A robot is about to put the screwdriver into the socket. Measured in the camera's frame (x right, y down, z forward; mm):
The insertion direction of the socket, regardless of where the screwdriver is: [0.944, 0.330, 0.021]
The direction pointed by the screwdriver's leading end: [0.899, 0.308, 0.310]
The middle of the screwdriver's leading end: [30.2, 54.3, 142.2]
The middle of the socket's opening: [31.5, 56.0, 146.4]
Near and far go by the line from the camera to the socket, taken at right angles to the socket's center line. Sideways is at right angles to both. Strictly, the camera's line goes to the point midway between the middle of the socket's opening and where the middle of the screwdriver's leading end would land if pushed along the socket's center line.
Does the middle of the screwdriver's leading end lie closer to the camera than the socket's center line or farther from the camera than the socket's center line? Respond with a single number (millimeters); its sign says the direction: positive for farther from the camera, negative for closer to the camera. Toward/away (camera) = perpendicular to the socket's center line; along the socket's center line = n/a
-4.3
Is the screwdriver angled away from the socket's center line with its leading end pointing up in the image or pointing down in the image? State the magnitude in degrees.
Up, 5.0°
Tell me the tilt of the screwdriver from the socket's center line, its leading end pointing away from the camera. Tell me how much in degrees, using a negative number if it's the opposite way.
16.1
